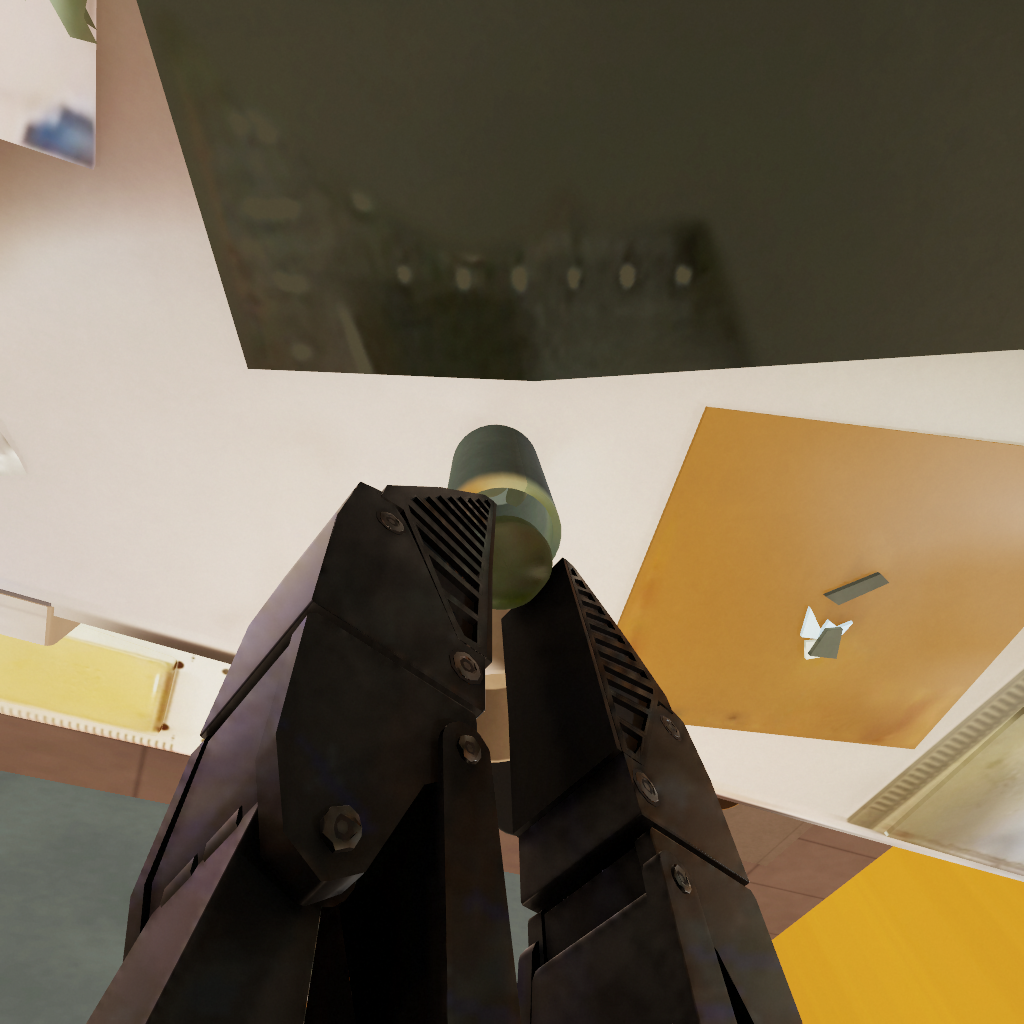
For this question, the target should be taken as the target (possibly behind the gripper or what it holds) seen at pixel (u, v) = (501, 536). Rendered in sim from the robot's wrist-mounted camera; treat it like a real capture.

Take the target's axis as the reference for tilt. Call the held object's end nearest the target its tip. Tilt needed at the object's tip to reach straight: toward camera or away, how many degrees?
Toward, 7°

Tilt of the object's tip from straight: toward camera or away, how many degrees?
Away, 7°

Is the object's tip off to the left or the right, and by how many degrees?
The left, 10°

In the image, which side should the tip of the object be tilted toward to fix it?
Right

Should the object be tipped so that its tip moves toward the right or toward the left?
Its tip should move toward the right.
